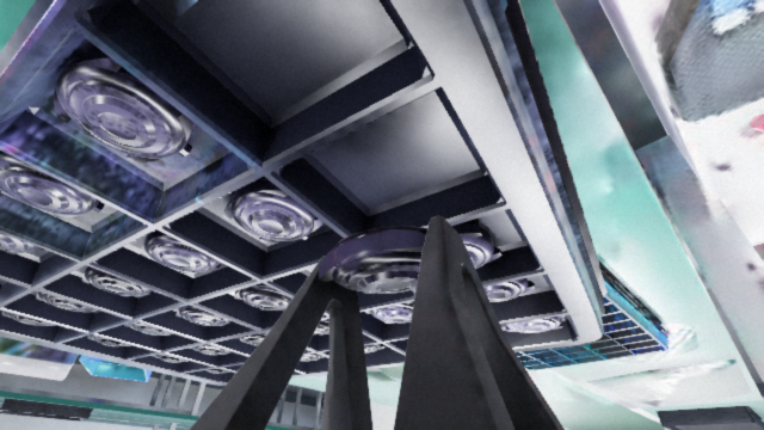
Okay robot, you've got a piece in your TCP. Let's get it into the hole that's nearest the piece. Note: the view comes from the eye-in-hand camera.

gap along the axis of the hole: 26.1 mm
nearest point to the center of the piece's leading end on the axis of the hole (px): (390, 249)
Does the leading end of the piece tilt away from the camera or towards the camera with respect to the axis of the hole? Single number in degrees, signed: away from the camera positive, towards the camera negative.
-9.4
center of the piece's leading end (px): (390, 249)
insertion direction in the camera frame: [0.04, -0.80, 0.59]
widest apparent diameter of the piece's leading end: 119 px
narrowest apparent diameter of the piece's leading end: 44 px
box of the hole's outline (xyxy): [269, 87, 507, 248]
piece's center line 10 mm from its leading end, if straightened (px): (389, 276)
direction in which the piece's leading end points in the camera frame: [-0.08, -0.89, 0.45]
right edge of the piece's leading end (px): (449, 244)
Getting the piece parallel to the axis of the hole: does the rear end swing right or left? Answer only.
left
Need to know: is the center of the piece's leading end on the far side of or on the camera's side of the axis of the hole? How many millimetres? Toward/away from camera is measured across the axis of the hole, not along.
far side, 0.3 mm
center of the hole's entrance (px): (392, 189)
